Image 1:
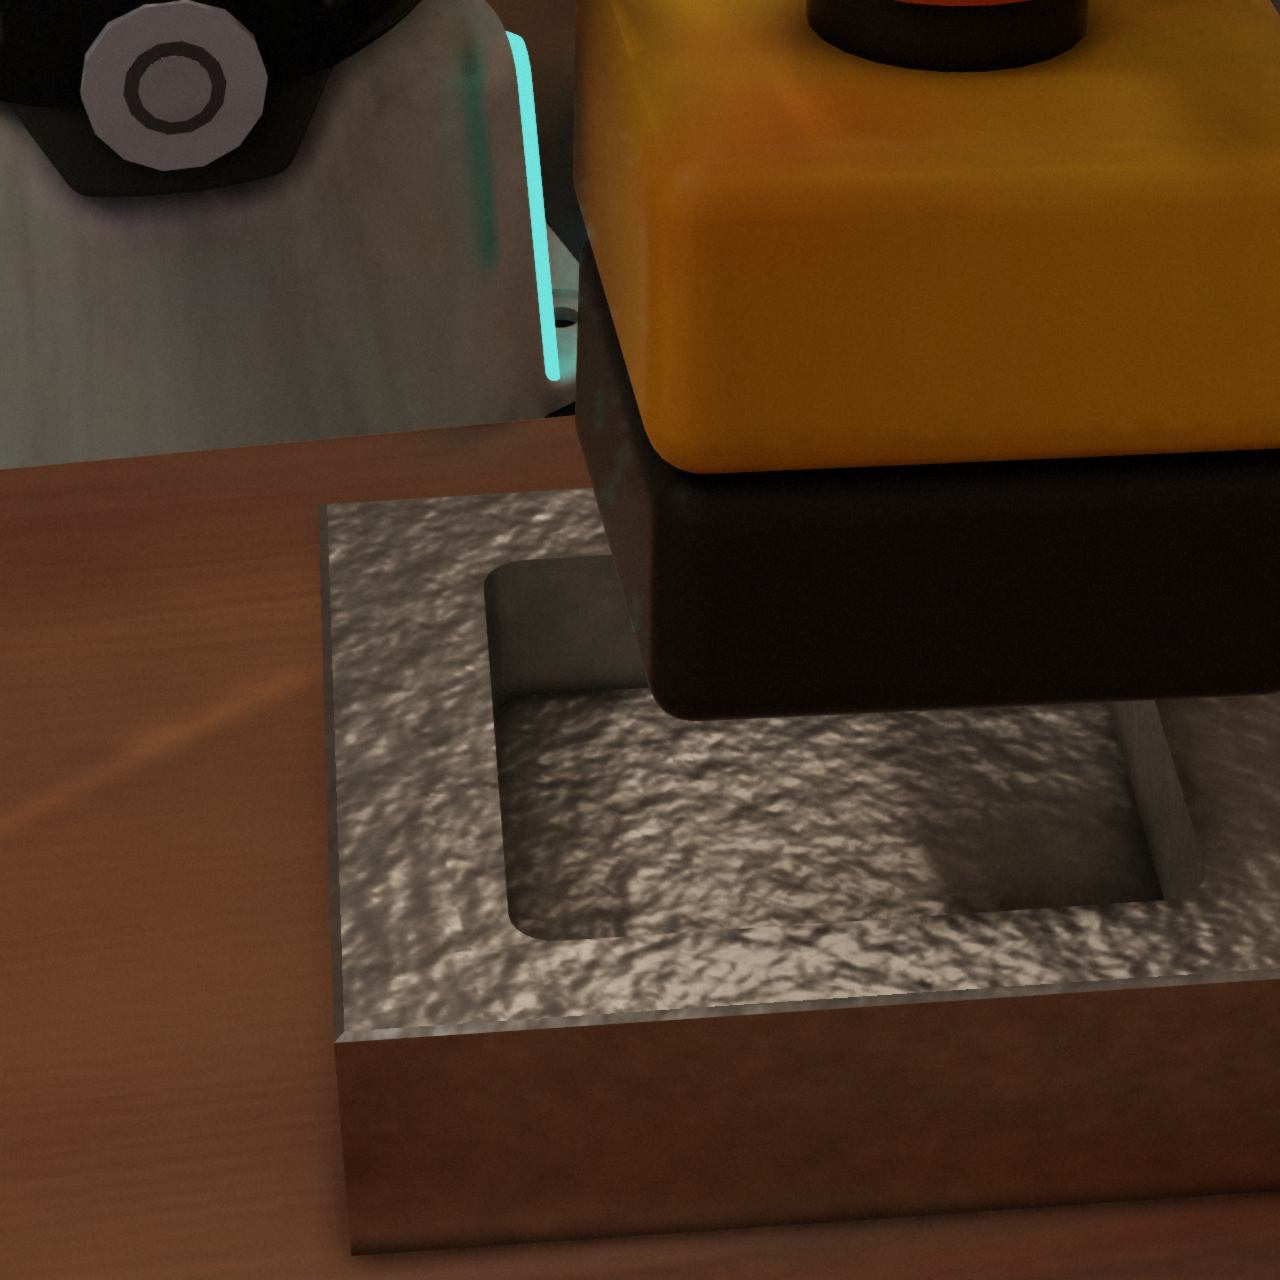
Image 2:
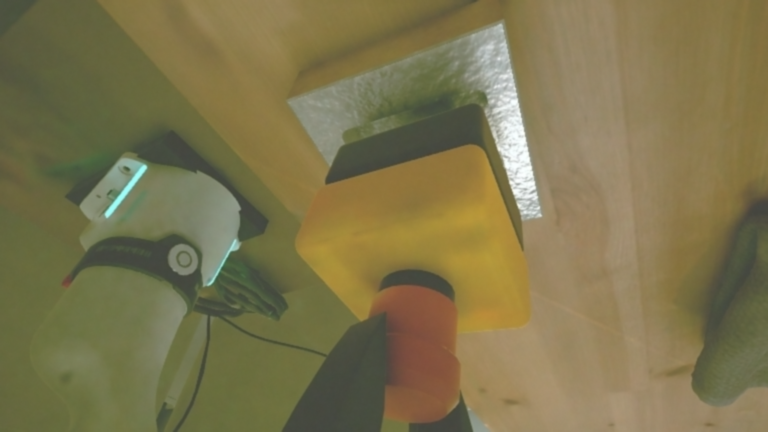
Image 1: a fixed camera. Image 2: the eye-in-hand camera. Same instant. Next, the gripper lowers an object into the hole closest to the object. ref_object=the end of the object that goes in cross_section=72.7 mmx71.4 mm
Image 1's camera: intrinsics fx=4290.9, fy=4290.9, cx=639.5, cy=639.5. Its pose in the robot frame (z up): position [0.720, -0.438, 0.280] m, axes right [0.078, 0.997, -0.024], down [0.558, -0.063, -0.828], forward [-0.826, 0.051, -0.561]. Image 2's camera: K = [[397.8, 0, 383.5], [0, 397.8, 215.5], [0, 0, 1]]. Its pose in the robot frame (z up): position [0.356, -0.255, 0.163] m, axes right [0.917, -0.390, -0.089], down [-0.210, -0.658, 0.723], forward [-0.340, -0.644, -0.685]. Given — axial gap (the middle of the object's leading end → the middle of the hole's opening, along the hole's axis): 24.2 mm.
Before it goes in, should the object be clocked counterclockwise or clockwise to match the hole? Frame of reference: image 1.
clockwise
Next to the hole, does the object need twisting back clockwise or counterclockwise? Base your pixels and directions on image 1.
clockwise
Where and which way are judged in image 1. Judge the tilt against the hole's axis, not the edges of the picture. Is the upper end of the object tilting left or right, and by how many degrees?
Right, 3 degrees
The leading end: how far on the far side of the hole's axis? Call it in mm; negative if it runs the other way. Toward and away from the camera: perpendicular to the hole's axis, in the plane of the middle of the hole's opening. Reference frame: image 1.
-3
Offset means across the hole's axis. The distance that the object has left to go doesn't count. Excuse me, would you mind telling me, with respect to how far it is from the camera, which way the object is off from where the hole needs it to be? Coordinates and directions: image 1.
Too near the camera
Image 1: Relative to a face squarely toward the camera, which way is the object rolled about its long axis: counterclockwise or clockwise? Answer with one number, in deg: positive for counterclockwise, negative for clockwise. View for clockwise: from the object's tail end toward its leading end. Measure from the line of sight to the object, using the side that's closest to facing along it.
13
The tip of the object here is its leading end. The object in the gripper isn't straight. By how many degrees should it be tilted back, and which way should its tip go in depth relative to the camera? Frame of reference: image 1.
5°, tip away from the camera
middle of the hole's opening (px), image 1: [825, 720]
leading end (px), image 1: [921, 561]
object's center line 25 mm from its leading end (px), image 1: [936, 363]
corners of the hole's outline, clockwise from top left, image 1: [478, 562], [1101, 524], [1216, 897], [511, 944]
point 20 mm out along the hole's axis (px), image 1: [826, 578]
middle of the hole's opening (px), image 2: [431, 168]
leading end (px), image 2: [432, 181]
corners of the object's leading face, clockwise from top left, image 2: [338, 144], [480, 98], [521, 217], [399, 240]
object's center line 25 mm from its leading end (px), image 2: [426, 216]
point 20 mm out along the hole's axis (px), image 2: [430, 192]
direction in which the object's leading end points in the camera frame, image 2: [0.19, -0.69, 0.69]
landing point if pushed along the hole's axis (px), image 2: [432, 152]
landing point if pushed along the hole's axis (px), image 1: [918, 735]
